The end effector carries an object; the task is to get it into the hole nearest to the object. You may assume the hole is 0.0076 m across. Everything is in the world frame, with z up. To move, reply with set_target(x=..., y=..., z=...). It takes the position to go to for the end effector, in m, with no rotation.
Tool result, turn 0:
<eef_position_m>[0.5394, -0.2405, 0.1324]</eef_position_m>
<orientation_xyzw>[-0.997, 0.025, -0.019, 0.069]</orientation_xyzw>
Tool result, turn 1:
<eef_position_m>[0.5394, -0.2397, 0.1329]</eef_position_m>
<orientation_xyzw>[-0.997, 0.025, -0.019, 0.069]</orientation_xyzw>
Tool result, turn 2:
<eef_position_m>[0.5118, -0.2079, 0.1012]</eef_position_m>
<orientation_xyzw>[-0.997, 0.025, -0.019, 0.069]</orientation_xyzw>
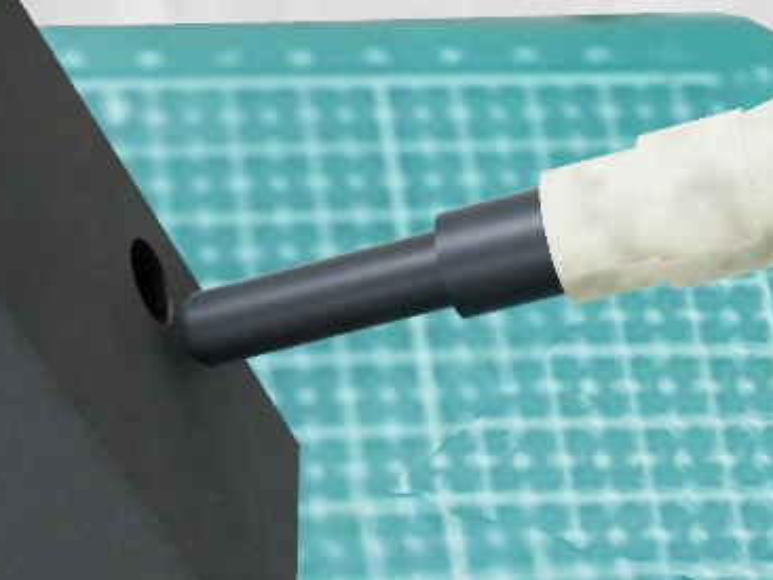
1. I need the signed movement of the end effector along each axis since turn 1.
[-0.0276, 0.0318, -0.0317]
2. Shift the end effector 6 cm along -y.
set_target(x=0.5118, y=-0.2679, z=0.1012)
